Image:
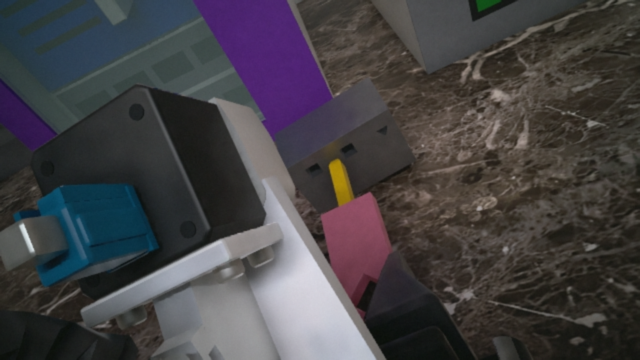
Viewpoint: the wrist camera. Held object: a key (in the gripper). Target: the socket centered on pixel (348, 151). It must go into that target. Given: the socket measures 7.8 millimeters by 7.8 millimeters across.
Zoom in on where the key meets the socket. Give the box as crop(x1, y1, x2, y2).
crop(290, 100, 390, 200)
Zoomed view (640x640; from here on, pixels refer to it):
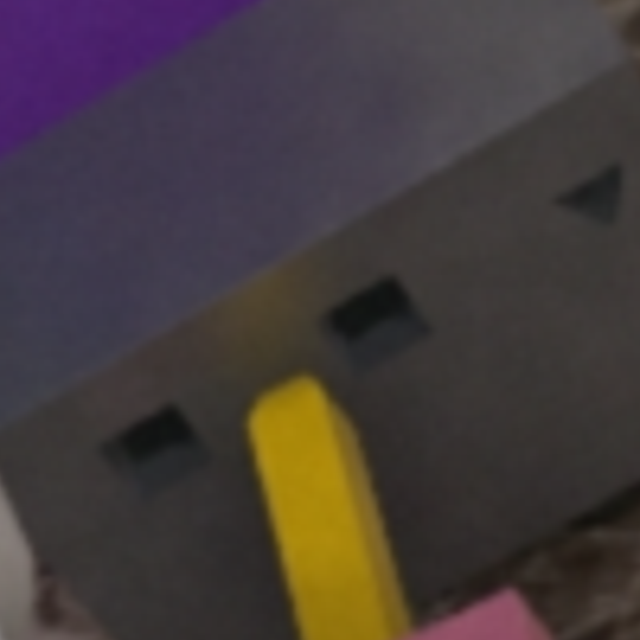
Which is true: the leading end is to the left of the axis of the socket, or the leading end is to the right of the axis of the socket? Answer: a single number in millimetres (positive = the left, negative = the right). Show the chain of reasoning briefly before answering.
Leading end at [294, 400], socket at [373, 327]
Gap along the axis ≈ 3.7 mm
Pushed straight in, it lands at [284, 374]
Its miss has a component of 100.2 px to the left
Scale that way ≈ 11.72 px/mm
Offset = 100.2 / 11.72 = 8.5 mm
Final answer: 8.5
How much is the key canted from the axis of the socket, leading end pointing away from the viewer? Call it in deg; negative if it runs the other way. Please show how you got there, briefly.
Leading end at [294, 400]
20 mm back along its center line: [342, 579]
If it were straight, that would be at [349, 548]
The difference has a component of 28.2 px away from the viewer
At about 9.25 px/mm, that's 28.2 / 9.25 = 3.0 mm
Its tail end leans asin(3.0 / 20) = 9° that way, so its leading end points toward the viewer
Final answer: -9
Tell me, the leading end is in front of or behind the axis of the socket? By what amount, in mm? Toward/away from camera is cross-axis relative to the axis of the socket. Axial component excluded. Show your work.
Leading end at [294, 400], socket at [373, 327]
Gap along the axis ≈ 3.7 mm
Pushed straight in, it lands at [284, 374]
Its miss has a component of 11.3 px away from the viewer
Scale that way ≈ 9.18 px/mm
Offset = 11.3 / 9.18 = 1.2 mm
Final answer: behind, 1.2 mm
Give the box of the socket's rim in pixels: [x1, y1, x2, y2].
[312, 273, 433, 379]
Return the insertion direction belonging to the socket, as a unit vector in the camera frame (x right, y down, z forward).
[-0.20, -0.62, 0.76]
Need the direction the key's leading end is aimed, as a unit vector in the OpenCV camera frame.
[-0.17, -0.74, 0.65]
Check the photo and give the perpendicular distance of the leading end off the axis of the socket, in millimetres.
8.6 mm
